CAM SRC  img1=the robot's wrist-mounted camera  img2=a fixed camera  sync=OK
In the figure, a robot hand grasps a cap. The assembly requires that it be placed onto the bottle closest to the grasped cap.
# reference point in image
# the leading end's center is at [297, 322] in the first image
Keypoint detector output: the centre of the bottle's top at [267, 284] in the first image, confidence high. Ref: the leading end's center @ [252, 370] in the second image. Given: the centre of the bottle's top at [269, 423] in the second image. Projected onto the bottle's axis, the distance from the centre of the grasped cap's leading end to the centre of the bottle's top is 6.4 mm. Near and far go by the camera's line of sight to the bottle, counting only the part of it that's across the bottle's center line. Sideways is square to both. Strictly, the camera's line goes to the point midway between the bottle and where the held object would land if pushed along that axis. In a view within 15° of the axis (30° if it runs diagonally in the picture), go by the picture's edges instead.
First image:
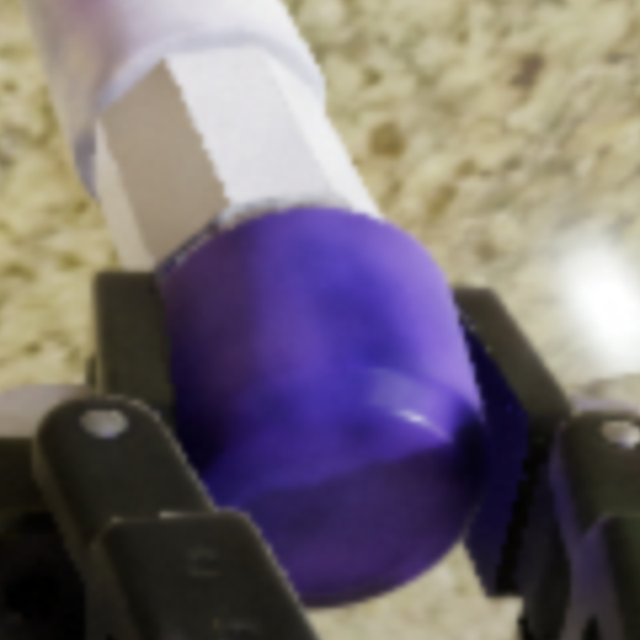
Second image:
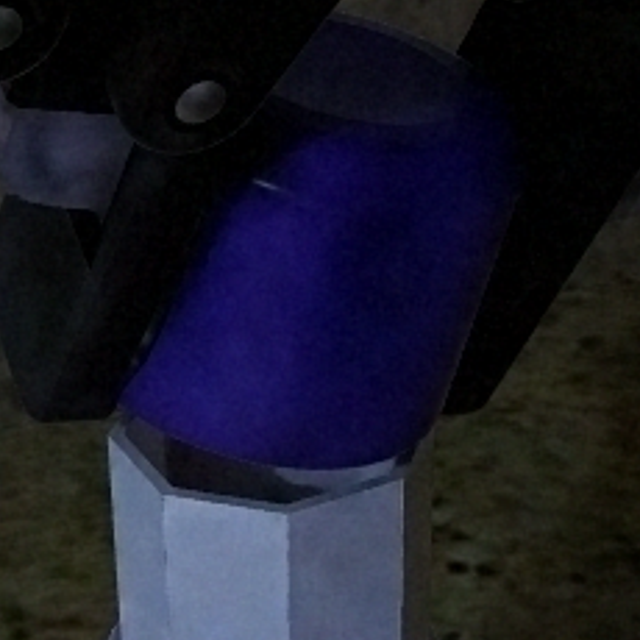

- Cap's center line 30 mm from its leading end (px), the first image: [332, 517]
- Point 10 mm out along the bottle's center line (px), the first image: [294, 346]
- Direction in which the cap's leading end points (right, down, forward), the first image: [0.01, -0.58, 0.81]
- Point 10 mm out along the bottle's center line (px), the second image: [267, 333]
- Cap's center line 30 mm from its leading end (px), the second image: [330, 82]
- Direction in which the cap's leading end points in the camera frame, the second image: [-0.19, 0.84, 0.51]
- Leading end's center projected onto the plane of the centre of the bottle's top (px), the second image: [254, 427]
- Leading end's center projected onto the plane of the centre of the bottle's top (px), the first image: [280, 283]
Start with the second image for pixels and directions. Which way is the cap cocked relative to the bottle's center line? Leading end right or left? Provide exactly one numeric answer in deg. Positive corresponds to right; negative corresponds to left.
-14
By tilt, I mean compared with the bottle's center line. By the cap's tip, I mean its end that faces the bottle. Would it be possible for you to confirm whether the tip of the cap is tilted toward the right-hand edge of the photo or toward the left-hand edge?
It is tilted toward the left-hand edge.
